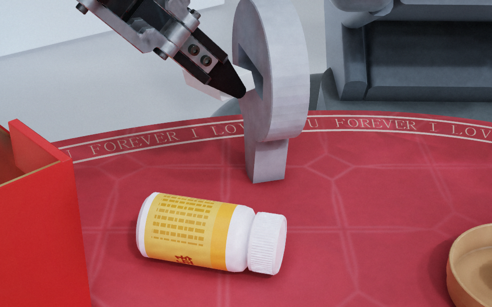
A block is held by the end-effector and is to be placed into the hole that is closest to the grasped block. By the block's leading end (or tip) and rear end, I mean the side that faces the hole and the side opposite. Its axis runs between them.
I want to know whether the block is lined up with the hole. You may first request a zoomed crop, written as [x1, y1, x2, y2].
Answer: [170, 10, 280, 120]
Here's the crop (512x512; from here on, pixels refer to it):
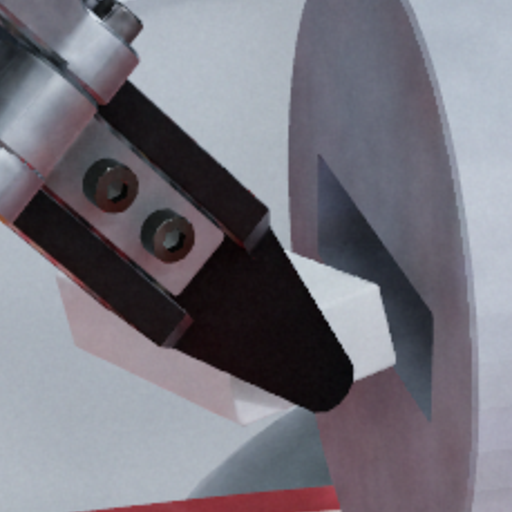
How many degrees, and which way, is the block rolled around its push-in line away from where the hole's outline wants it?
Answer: 10° counterclockwise.
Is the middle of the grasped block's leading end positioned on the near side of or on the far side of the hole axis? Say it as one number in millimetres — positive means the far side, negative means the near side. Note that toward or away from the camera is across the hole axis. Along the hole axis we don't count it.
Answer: 0.6
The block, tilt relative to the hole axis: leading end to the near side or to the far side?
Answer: Far side
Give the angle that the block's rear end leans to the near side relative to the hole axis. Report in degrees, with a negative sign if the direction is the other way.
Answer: 10
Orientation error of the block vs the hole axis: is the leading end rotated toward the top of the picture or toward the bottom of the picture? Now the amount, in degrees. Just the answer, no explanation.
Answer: Up, 15°
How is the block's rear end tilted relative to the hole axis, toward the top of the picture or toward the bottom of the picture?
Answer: Down
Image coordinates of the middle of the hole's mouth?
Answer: (372, 282)
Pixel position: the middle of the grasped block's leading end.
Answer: (295, 287)
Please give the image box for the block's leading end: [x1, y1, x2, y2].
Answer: [199, 216, 399, 364]
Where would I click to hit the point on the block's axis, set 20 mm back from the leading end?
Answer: (160, 341)
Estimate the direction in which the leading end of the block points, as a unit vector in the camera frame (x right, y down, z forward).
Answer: [0.85, -0.39, 0.36]
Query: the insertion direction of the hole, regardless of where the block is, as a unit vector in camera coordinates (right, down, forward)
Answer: [0.96, -0.13, 0.24]
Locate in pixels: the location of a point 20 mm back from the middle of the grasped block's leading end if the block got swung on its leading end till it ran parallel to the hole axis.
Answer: (144, 303)
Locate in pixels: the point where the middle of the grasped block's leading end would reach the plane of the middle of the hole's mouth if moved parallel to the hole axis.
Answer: (370, 279)
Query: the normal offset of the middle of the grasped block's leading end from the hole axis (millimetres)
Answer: 0.7 mm
